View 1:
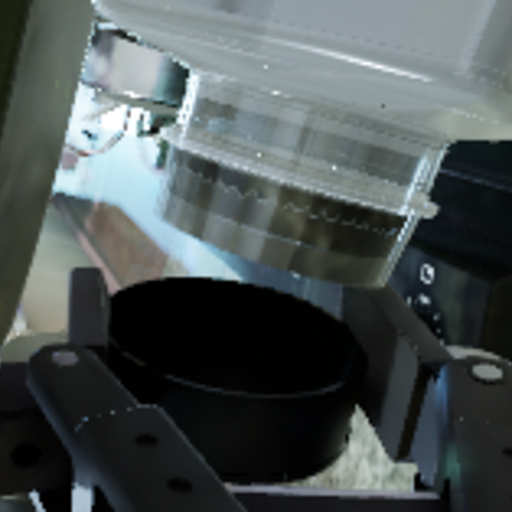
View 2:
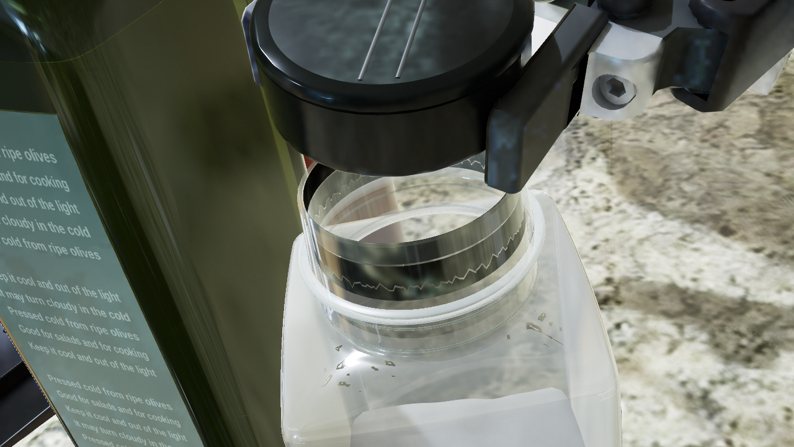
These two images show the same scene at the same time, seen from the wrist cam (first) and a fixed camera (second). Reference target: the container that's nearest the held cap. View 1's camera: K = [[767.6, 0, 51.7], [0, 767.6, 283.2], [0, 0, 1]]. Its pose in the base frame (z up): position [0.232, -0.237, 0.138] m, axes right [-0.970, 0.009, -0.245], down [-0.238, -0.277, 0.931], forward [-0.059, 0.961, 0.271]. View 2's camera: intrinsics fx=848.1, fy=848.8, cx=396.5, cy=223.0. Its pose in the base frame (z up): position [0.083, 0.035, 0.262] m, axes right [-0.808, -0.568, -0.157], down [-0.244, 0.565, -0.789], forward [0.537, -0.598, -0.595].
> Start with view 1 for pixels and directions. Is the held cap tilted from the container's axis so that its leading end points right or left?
Left
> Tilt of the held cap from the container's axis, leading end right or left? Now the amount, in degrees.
Left, 7.7°
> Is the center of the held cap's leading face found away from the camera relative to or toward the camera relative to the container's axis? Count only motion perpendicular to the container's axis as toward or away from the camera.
Toward
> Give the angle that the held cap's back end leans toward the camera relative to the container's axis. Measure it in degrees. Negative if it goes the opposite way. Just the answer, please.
-10.3
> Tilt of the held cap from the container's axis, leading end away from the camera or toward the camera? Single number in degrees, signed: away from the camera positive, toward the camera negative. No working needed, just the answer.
-10.3
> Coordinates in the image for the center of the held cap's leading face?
(229, 327)
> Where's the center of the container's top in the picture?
(265, 245)
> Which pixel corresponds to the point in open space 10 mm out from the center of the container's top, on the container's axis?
(250, 289)
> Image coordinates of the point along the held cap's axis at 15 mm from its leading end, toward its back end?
(218, 390)
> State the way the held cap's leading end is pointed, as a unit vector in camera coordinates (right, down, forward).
[0.06, -0.92, -0.40]
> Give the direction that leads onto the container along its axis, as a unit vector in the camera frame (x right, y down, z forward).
[0.24, -0.93, -0.27]
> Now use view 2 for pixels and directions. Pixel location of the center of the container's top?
(407, 173)
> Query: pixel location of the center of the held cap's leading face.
(397, 83)
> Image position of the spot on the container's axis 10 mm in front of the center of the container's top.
(400, 133)
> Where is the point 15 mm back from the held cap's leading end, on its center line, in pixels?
(391, 24)
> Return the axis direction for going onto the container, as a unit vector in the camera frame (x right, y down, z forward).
[0.16, 0.79, 0.59]
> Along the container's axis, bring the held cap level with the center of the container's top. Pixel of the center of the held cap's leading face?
(410, 153)
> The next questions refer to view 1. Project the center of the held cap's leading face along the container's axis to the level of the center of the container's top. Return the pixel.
(255, 248)
